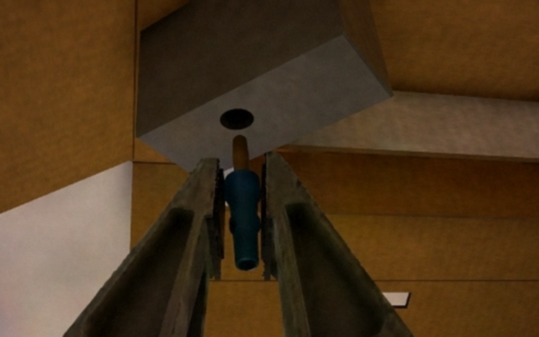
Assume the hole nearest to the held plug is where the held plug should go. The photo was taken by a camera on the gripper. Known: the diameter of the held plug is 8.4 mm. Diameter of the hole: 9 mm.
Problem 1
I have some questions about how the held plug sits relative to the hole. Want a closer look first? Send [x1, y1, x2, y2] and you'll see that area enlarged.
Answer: [120, 70, 340, 290]
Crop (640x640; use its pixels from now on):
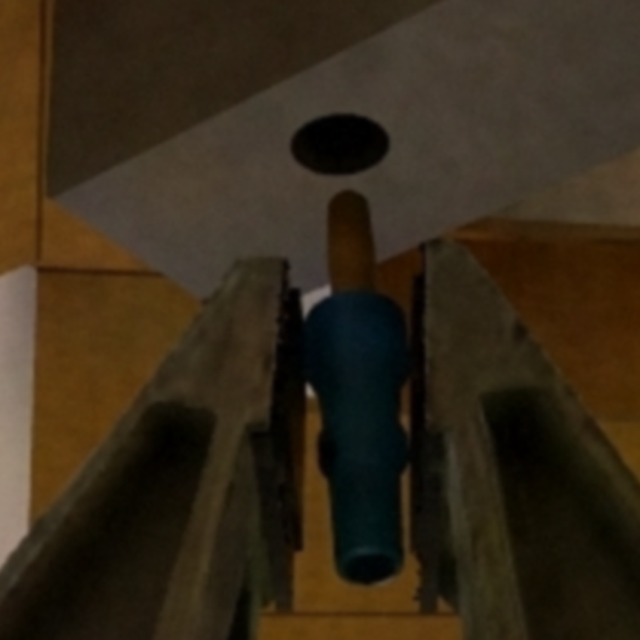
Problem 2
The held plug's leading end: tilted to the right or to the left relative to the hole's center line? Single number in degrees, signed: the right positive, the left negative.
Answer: 0
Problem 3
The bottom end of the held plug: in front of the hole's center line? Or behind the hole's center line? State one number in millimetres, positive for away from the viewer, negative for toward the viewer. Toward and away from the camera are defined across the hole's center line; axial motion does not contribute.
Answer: -1.8
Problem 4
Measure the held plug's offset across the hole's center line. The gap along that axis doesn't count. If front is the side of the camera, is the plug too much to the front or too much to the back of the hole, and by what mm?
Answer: Too much to the front, 1.8 mm.
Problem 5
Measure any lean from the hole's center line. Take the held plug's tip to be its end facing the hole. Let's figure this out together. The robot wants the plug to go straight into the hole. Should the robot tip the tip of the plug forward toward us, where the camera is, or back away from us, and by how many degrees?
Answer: Forward toward us, 10 degrees.
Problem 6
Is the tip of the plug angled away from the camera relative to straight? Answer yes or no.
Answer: yes
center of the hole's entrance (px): (340, 145)
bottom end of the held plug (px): (347, 197)
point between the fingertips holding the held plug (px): (356, 361)
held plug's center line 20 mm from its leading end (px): (358, 369)
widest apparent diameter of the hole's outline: 99 px
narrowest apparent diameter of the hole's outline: 61 px
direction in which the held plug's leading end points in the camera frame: [-0.08, -0.72, 0.69]
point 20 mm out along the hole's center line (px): (353, 332)
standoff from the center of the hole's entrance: 7.2 mm
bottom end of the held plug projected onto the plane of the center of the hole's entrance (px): (343, 132)
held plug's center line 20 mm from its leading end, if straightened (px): (361, 394)
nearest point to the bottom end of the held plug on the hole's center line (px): (344, 209)
